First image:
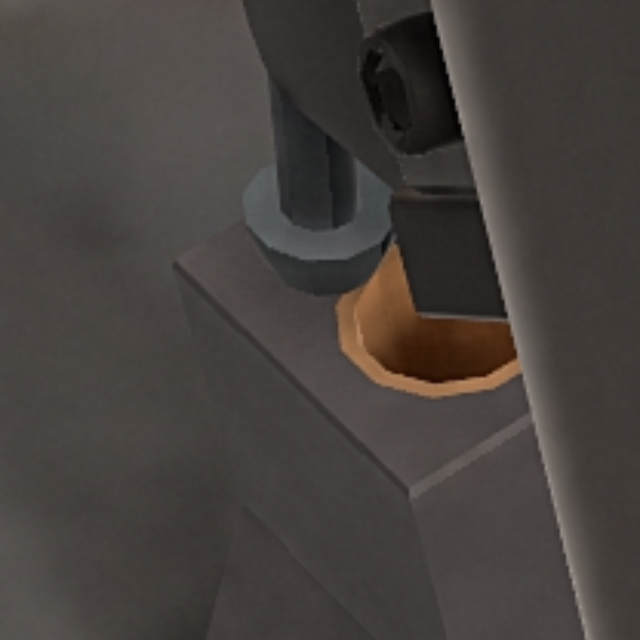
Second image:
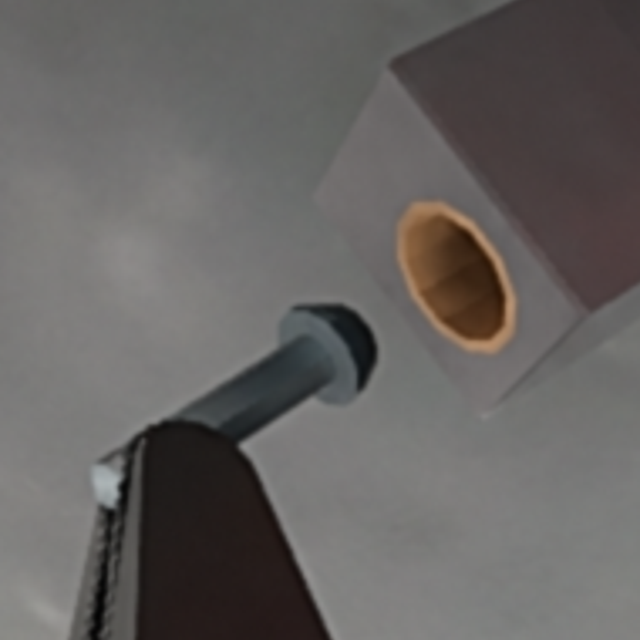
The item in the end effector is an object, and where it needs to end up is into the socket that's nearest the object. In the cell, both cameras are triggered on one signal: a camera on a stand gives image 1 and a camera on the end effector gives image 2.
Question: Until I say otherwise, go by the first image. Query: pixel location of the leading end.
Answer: (325, 263)
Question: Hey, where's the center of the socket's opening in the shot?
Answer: (451, 310)
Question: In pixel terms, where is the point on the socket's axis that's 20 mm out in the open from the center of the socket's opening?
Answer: (374, 6)
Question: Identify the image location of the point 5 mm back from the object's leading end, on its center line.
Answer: (318, 186)
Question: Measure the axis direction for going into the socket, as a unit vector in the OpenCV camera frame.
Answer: [0.12, 0.67, 0.73]
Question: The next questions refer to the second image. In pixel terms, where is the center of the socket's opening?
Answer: (454, 278)
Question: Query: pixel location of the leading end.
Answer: (353, 334)
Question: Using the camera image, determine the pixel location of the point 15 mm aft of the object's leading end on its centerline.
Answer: (198, 435)
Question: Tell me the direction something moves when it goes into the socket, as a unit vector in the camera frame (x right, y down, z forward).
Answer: [0.77, -0.47, 0.43]
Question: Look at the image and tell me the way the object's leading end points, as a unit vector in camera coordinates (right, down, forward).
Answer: [0.69, -0.48, 0.54]
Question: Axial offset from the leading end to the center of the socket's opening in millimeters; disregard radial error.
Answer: 6.0 mm
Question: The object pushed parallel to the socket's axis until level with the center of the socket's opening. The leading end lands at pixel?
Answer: (416, 298)
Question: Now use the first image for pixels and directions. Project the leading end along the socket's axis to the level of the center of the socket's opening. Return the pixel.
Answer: (349, 351)
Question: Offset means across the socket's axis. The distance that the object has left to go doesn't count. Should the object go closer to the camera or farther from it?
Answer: Farther
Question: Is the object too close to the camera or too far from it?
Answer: Too close
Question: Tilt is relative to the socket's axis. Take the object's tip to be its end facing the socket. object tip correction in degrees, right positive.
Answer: 7
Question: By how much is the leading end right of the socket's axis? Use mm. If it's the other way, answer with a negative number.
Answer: -5.2
